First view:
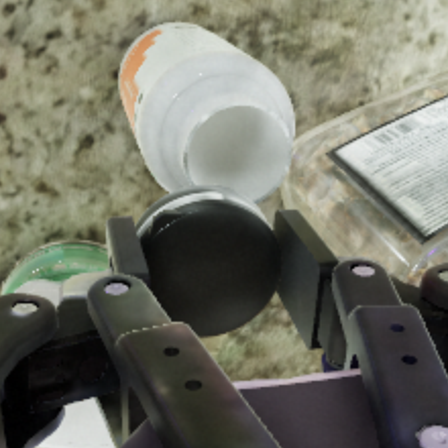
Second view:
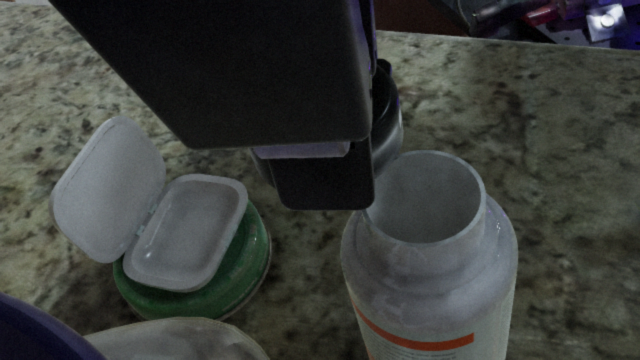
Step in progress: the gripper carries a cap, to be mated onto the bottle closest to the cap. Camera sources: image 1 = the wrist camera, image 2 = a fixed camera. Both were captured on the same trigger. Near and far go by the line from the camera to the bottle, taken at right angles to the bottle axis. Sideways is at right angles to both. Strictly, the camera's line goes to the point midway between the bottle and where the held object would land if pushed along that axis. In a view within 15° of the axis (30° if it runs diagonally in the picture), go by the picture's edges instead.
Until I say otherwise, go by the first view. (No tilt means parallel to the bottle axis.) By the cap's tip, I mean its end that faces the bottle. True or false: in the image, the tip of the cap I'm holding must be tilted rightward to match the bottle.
False

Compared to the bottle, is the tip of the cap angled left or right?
Right.

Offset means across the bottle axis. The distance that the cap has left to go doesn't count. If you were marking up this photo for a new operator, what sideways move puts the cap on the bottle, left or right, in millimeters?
Right, 22 mm

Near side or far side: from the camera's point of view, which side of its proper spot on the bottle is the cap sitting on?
Far side

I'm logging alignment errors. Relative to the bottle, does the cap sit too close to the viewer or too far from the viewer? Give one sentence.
It sits too far from the viewer.
